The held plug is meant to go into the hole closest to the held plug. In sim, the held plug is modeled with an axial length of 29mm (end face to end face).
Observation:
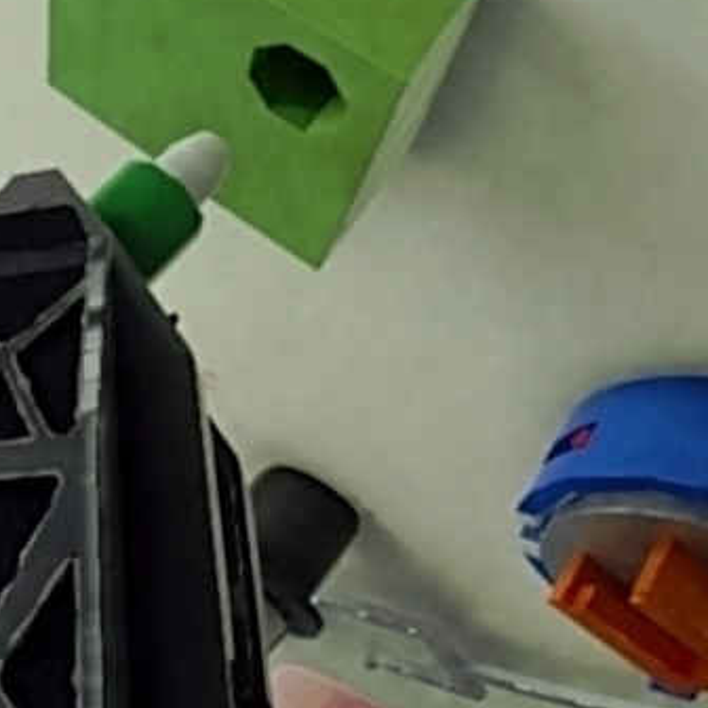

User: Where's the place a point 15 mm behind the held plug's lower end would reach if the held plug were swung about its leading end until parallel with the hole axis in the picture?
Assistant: [133, 233]

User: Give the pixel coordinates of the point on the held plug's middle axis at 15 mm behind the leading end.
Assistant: [129, 232]

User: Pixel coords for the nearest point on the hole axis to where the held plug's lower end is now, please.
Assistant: [241, 151]

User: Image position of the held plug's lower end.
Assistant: [216, 146]

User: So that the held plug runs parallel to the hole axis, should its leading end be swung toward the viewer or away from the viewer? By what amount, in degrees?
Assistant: Away, 2.0°

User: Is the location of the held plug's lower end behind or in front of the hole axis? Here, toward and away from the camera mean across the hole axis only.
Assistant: Behind

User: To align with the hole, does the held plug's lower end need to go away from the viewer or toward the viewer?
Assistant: Toward

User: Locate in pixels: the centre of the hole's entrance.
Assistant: [296, 89]

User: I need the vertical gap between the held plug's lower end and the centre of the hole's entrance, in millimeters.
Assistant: 11 mm

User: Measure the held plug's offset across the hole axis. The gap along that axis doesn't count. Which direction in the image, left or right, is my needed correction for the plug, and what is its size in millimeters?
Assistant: Right, 3 mm

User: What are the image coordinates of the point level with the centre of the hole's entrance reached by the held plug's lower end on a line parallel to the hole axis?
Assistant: [271, 86]

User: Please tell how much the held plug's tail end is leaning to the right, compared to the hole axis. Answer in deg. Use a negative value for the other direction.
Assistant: -1.6

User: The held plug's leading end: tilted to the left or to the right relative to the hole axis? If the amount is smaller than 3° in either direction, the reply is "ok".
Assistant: ok
